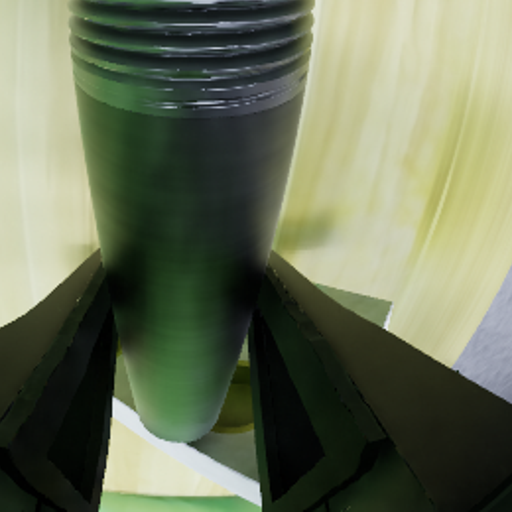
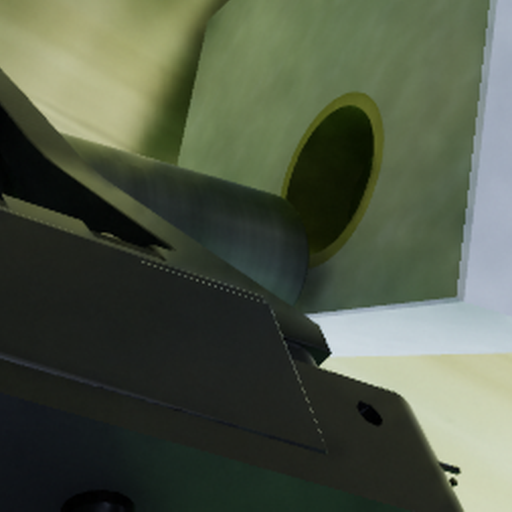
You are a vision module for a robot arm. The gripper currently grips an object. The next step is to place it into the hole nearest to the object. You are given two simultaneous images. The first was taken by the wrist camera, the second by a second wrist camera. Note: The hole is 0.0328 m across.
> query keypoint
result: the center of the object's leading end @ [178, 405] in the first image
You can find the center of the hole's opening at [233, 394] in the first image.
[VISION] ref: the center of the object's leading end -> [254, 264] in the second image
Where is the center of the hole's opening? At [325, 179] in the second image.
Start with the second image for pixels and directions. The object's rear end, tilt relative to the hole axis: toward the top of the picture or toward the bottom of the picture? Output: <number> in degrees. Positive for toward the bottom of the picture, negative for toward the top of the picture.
+1

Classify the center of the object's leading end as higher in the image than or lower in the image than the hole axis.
Lower

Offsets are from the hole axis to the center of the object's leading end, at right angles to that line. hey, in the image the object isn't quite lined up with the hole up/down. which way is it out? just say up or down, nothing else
down

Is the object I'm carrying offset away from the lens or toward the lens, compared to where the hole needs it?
It's offset away from the lens.

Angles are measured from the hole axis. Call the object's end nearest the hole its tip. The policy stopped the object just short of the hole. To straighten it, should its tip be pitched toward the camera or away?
Its tip should be pitched toward the camera.

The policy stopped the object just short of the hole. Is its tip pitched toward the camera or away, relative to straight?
Its tip is pitched away from the camera.

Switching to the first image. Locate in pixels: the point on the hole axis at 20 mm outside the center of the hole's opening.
[230, 366]

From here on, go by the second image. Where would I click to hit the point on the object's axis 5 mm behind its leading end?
[235, 259]

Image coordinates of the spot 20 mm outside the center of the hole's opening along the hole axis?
[234, 152]

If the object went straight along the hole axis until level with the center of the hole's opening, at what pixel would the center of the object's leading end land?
[282, 272]

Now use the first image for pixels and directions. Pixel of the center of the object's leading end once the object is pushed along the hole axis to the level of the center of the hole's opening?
[180, 413]

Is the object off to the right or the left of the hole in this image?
The left
